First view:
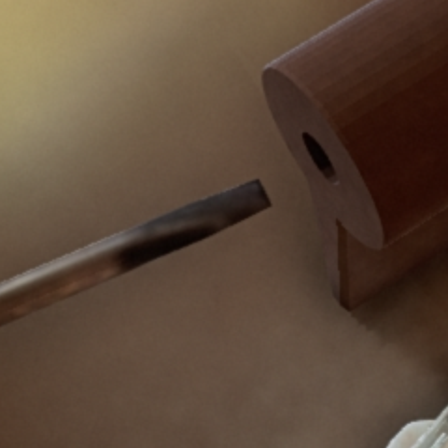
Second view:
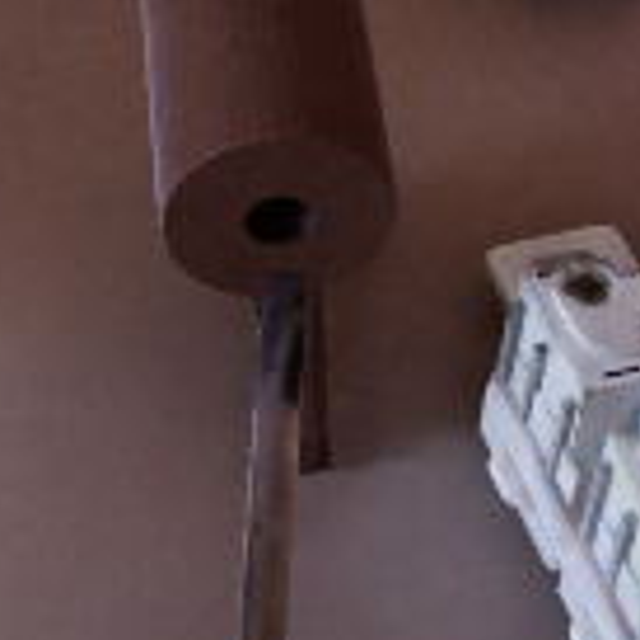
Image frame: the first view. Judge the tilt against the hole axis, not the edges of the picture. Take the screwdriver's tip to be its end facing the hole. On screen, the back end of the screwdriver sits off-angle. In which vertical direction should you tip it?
Down
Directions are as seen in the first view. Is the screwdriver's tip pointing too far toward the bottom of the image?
Yes
